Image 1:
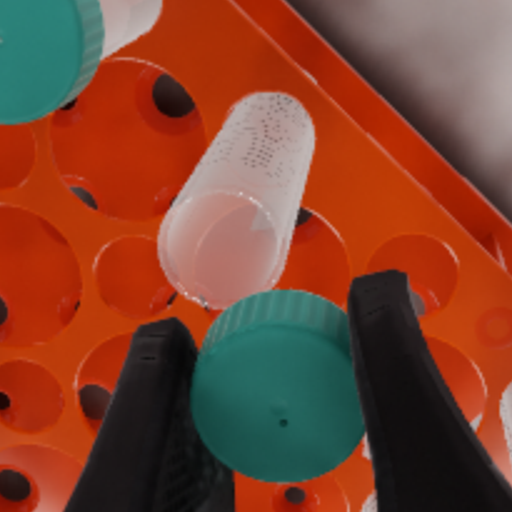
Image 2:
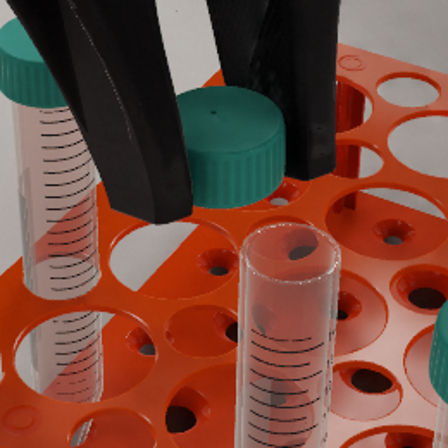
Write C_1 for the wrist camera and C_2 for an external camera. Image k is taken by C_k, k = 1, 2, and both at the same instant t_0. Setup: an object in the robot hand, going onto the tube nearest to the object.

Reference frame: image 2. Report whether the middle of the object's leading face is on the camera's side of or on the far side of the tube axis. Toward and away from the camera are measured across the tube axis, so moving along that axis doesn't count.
Far side
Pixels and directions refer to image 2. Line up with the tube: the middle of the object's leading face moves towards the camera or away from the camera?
Towards
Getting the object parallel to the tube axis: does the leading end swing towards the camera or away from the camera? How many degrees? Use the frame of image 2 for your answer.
0°
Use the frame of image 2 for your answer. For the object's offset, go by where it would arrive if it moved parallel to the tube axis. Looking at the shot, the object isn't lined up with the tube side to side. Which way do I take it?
Right
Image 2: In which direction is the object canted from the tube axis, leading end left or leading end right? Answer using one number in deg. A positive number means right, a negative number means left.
1
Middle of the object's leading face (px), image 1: [284, 369]
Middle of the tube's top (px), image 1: [221, 248]
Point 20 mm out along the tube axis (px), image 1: [197, 302]
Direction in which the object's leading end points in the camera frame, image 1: [0.16, -0.44, 0.88]
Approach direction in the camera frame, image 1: [0.18, -0.43, 0.89]
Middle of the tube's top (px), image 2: [290, 253]
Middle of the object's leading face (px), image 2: [220, 171]
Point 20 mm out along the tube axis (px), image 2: [296, 154]
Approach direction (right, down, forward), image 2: [-0.03, 0.83, 0.56]
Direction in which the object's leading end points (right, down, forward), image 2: [-0.01, 0.83, 0.55]
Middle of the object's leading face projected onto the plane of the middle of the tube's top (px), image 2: [219, 215]
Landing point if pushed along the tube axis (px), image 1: [290, 341]
